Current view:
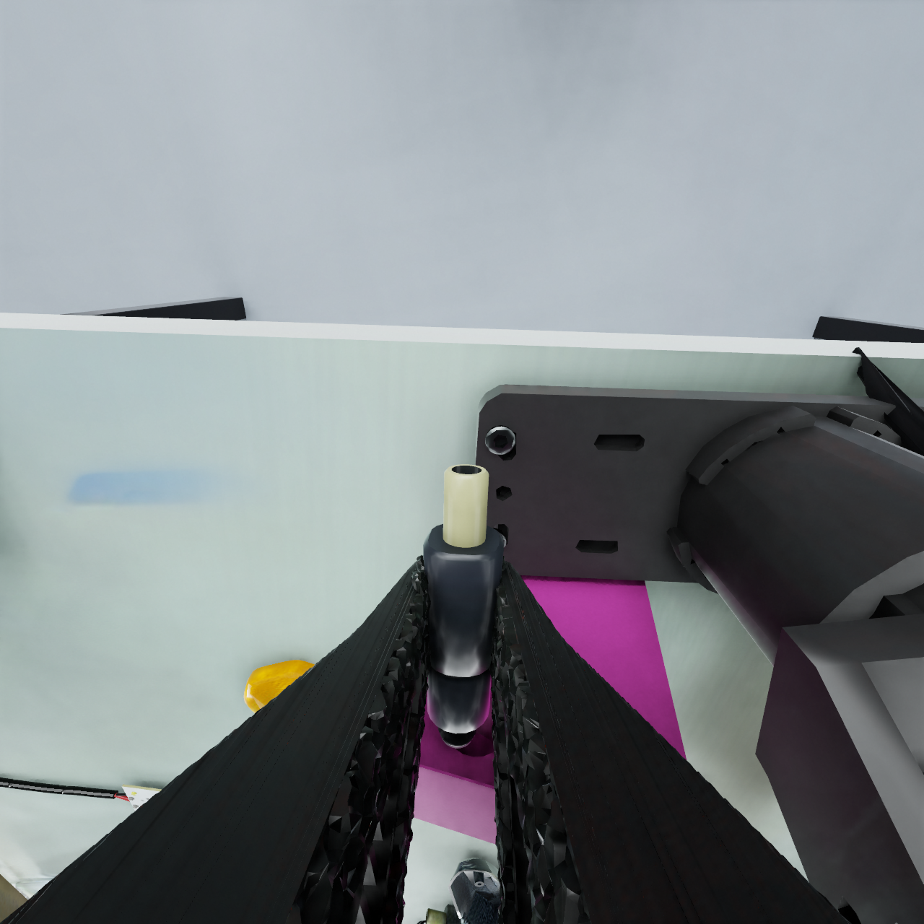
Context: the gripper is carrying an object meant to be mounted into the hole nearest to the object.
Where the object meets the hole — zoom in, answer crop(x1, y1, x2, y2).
crop(350, 530, 670, 850)
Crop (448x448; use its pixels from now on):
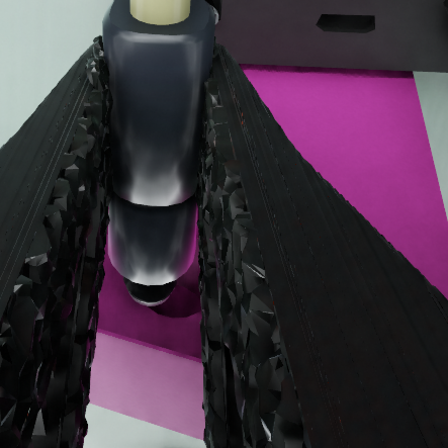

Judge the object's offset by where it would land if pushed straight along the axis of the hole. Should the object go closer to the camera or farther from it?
Farther

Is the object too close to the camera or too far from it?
Too close
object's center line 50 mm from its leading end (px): (159, 26)
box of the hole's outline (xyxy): [131, 230, 218, 318]

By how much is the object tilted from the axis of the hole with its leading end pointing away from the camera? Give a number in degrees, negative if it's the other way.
-9.1

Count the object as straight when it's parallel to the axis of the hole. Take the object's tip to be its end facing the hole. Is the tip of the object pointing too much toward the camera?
Yes
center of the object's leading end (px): (150, 285)
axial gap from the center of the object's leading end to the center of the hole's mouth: 2.7 mm

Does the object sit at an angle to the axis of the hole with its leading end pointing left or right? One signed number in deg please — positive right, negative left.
1.3

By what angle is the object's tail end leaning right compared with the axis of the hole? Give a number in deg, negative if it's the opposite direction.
-1.3
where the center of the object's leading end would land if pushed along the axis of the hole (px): (149, 294)
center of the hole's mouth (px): (174, 271)
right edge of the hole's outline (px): (218, 276)
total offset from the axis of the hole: 6.2 mm
